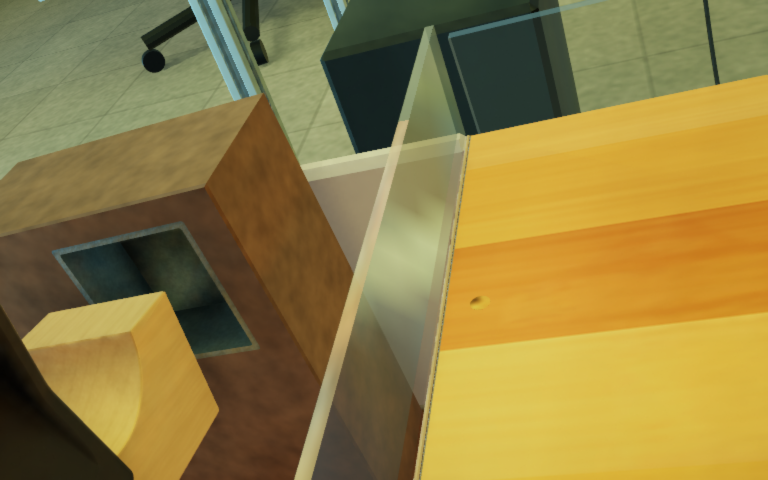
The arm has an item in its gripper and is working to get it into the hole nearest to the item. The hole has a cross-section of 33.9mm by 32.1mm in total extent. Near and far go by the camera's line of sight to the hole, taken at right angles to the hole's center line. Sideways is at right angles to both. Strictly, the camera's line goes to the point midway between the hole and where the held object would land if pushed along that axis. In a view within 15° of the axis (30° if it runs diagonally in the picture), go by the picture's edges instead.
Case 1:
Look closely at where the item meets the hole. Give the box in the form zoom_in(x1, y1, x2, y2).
zoom_in(0, 160, 320, 480)
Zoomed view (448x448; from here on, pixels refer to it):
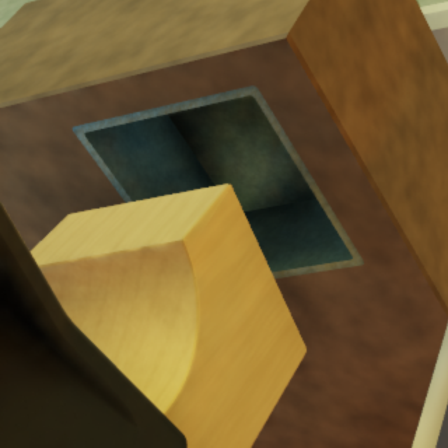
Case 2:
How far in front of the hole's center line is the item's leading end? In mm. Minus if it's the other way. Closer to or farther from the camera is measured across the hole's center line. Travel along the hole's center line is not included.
-3.5
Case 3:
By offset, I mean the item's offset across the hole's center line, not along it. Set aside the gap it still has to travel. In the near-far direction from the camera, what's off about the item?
It's too far from the camera.
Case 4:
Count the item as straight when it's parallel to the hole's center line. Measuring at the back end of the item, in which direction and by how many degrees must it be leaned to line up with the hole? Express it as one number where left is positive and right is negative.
-6°
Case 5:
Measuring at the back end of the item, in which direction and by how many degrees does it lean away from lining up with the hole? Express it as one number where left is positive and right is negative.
+6°
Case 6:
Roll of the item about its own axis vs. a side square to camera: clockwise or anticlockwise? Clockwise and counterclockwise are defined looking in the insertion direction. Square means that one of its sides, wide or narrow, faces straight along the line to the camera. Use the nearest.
Clockwise
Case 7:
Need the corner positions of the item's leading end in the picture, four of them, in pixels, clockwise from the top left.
[68, 212], [231, 181], [309, 350], [152, 372]
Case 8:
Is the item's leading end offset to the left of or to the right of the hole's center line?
Right
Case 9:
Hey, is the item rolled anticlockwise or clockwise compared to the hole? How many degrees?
Clockwise, 2 degrees
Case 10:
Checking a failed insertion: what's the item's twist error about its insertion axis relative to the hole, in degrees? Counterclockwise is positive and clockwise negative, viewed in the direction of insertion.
-2°
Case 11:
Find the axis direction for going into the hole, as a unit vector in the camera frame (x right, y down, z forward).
[0.18, -0.60, 0.78]
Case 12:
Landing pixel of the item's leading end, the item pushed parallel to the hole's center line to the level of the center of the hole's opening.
[227, 217]
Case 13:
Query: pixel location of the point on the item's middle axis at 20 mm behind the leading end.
[123, 366]
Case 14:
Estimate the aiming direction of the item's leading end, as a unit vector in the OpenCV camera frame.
[0.19, -0.45, 0.88]
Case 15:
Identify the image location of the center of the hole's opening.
[220, 197]
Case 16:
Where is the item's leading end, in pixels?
[189, 282]
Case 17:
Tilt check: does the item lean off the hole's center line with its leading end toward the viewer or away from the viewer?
Away
